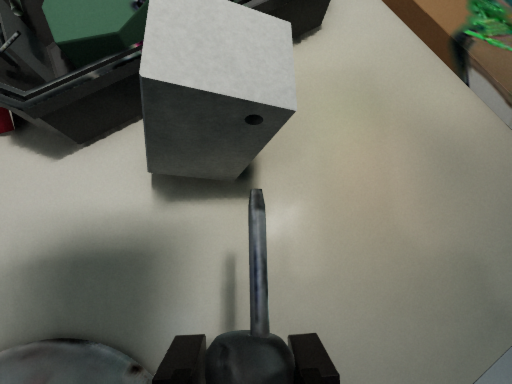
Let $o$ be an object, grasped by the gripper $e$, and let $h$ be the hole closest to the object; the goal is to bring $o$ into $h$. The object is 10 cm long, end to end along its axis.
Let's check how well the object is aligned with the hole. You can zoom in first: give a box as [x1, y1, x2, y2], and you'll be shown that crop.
[130, 50, 410, 330]
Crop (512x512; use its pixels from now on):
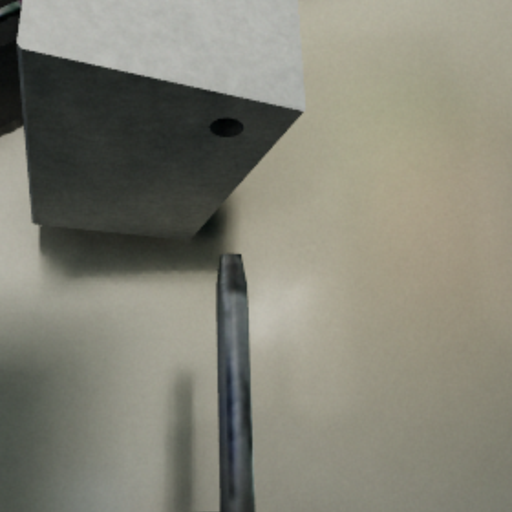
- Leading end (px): (231, 254)
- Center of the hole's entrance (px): (226, 127)
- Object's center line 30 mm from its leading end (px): (233, 449)
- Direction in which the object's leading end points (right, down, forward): [-0.01, -0.97, 0.23]
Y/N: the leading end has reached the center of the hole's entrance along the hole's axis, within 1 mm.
No
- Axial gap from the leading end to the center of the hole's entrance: 25.2 mm
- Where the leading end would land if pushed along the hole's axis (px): (228, 120)
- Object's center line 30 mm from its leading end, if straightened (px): (234, 451)
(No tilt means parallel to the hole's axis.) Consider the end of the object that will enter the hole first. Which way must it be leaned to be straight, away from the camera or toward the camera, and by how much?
Away from the camera, 3.1°
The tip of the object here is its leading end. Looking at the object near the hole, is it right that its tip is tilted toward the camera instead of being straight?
Yes
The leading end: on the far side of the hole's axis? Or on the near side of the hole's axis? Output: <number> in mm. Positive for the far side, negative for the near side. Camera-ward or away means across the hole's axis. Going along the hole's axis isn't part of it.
-2.5
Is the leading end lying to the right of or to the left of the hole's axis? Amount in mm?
Right, 0.4 mm
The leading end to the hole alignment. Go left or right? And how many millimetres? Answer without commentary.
Left, 0.4 mm
